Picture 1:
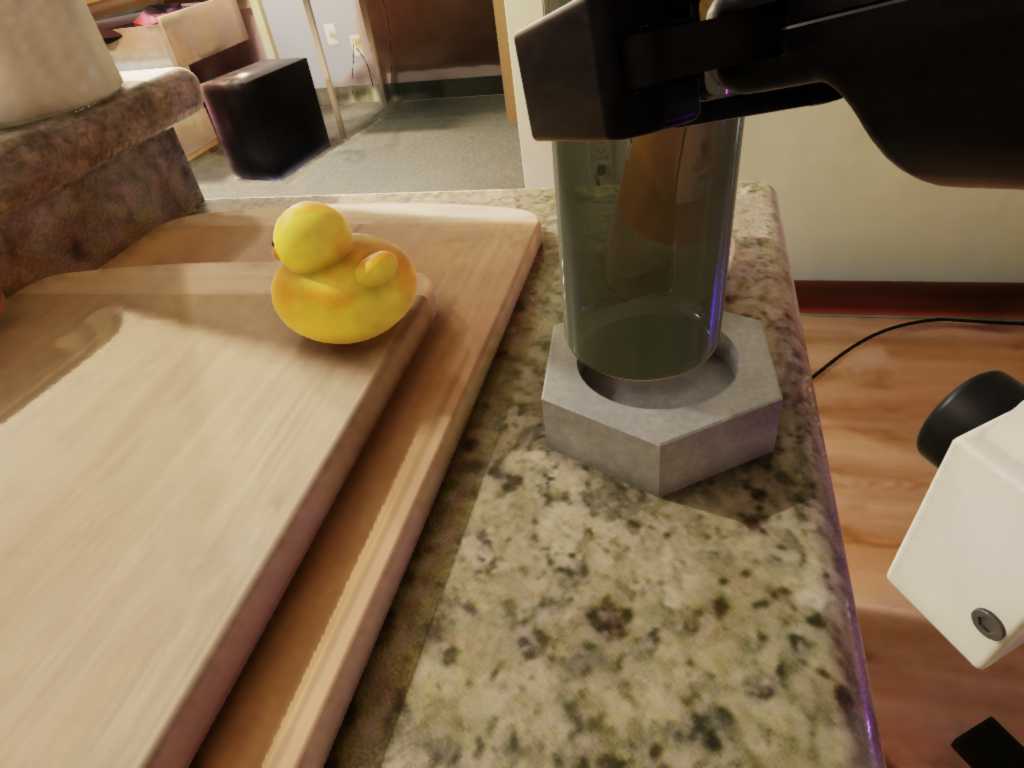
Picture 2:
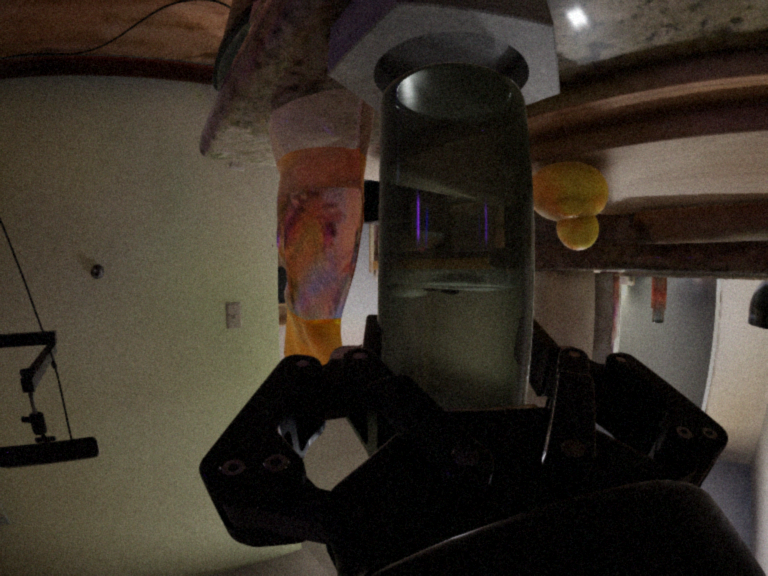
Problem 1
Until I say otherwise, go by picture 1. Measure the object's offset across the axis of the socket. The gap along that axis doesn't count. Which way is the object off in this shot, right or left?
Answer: It's off to the left.
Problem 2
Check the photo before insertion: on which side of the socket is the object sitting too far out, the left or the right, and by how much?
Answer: The left, 6.9 mm
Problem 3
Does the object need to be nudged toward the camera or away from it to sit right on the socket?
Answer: Toward it
